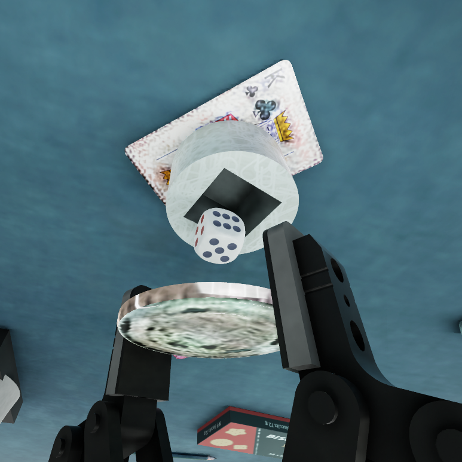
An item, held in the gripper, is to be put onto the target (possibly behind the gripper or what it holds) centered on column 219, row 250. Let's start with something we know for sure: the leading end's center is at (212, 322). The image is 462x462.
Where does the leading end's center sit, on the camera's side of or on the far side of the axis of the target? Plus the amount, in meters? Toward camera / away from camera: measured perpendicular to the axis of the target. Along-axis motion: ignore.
0.0003 m to the camera's side
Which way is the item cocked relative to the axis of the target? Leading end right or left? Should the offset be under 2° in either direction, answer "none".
none
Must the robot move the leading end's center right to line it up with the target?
yes
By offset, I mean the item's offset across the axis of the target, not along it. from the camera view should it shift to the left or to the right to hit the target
to the right
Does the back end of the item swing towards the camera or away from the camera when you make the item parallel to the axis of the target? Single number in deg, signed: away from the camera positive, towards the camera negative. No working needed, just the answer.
-12
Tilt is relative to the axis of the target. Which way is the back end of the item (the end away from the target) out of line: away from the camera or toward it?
Away from the camera
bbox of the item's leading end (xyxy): [119, 282, 308, 348]
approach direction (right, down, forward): [0.02, -0.62, 0.78]
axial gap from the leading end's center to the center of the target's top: 0.0321 m
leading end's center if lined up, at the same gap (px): (223, 323)
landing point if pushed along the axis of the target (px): (210, 250)
